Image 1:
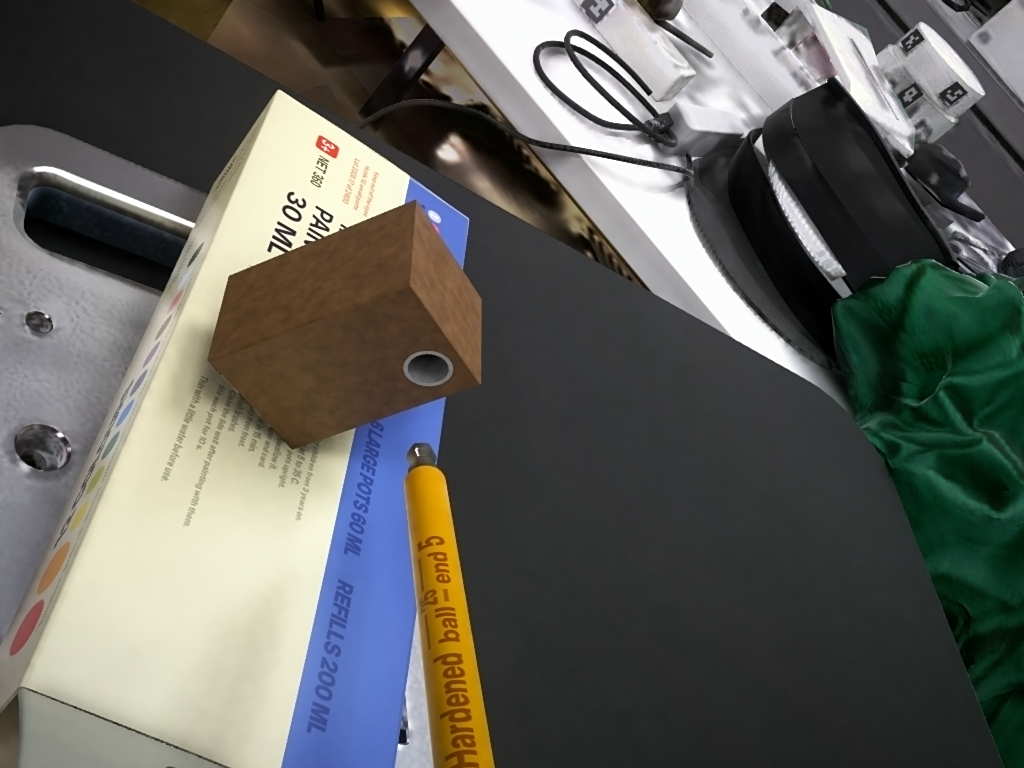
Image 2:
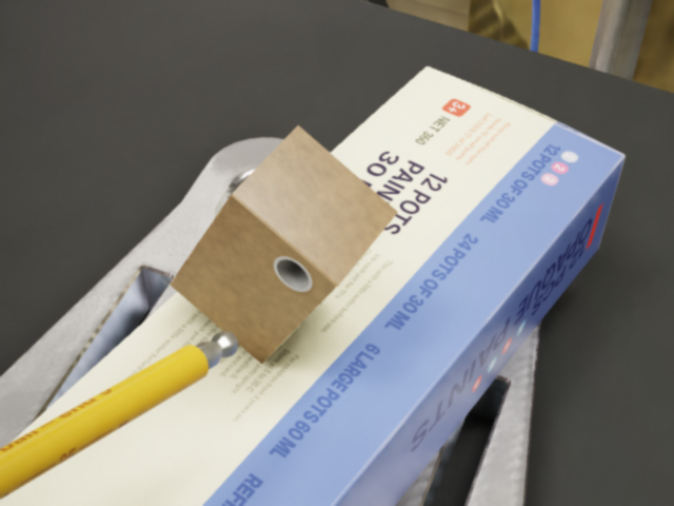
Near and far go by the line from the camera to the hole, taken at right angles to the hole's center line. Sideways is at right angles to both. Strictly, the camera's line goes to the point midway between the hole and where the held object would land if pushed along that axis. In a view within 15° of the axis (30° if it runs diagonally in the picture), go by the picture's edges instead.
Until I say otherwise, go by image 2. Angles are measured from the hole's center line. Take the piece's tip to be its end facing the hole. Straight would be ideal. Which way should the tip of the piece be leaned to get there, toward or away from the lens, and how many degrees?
Toward the lens, 15°
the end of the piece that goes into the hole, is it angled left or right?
right
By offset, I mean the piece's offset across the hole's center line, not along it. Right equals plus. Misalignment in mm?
-0.7 mm
